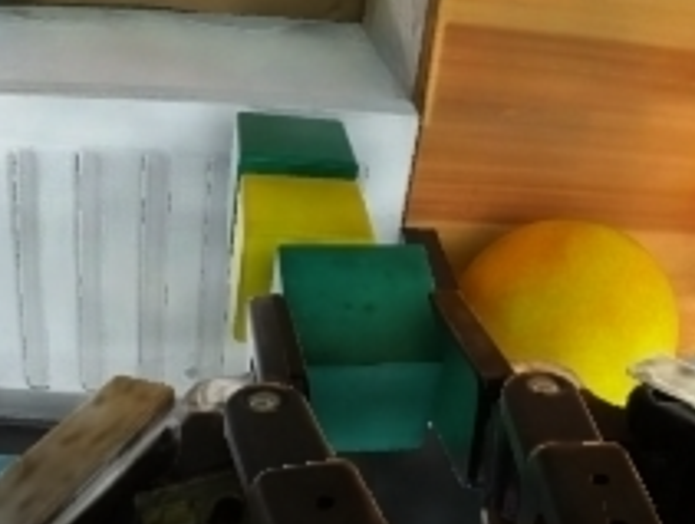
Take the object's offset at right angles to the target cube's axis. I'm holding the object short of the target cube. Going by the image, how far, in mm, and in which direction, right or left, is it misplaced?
8.0 mm, right

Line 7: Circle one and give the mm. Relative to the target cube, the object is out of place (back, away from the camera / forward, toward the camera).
Forward, toward the camera, 7.2 mm

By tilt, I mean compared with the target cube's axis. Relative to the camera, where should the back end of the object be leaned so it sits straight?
Toward the camera

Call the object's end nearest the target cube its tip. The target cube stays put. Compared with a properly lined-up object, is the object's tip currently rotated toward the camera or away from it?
The tip is rotated 14° toward the camera.
